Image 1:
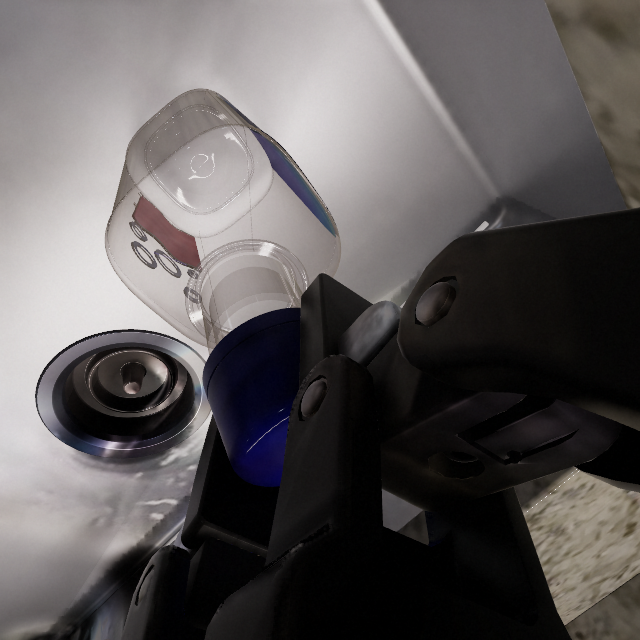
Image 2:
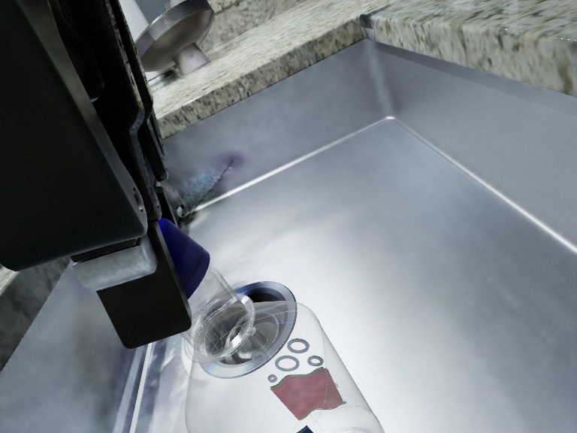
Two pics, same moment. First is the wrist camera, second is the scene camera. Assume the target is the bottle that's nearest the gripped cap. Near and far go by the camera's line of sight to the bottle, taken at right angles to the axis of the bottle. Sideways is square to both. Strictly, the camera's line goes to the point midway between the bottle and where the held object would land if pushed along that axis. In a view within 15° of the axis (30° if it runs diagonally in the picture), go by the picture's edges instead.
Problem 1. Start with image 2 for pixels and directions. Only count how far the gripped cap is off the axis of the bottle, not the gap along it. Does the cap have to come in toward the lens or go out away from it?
in
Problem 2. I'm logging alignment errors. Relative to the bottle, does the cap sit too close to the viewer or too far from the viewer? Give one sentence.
It sits too far from the viewer.
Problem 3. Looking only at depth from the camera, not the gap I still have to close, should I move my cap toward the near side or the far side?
Toward the near side.
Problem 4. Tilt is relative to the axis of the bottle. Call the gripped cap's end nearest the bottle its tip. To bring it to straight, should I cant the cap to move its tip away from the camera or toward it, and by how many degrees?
Tip away from the camera, 10°
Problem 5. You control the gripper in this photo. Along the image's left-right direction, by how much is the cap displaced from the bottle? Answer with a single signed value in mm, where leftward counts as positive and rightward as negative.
+1.2 mm
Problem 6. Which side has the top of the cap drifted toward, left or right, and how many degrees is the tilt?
Left, 11°
